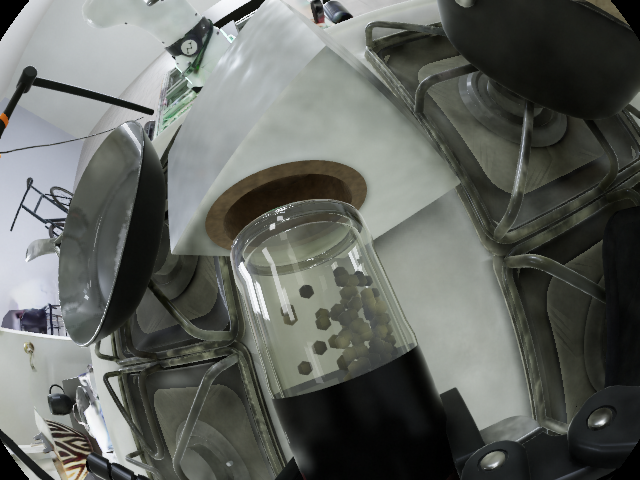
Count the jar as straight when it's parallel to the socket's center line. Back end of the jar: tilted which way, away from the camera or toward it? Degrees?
Toward the camera, 3°

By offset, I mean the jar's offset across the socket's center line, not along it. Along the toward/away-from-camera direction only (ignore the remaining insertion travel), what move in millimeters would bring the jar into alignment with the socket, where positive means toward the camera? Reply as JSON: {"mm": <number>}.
{"mm": -5}

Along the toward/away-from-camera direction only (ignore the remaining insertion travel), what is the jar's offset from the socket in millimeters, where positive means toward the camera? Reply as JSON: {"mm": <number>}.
{"mm": 5}
